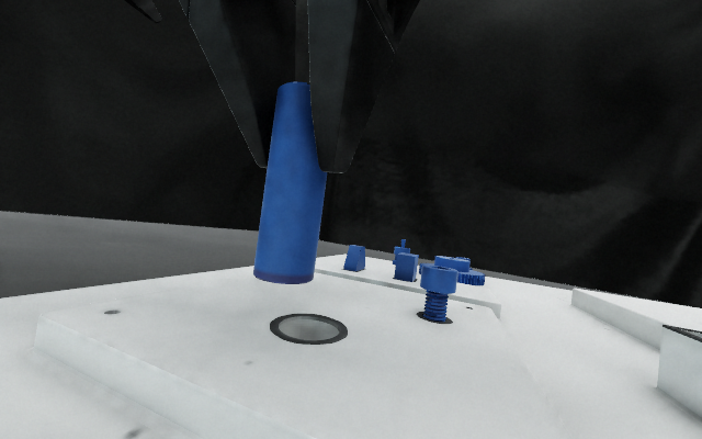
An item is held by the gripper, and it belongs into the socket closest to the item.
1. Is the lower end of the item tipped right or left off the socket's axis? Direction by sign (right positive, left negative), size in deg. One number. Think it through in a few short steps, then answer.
Lower end at (283, 277)
50 mm back along its center line: (308, 97)
If it were straight, that would be at (307, 98)
The difference has a component of 0.2 px right
At about 3.69 px/mm, that's 0.2 / 3.69 = 0.1 mm
Its top leans asin(0.1 / 50) = 0° that way
Answer: 0
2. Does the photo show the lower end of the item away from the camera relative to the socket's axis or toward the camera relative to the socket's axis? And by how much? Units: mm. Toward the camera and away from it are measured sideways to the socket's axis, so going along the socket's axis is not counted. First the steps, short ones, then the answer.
Lower end at (283, 277), socket at (309, 327)
Gap along the axis ≈ 13.4 mm
Pushed straight in, it lands at (277, 326)
Its miss has a component of 2.0 px toward the camera
Scale that way ≈ 1.41 px/mm
Offset = 2.0 / 1.41 = 1.4 mm
Answer: 1.4 mm toward
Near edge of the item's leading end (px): (280, 284)
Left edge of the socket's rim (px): (278, 325)
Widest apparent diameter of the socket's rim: 62 px
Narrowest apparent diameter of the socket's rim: 24 px
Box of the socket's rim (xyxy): [278, 316, 339, 340]
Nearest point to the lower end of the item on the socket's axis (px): (315, 279)
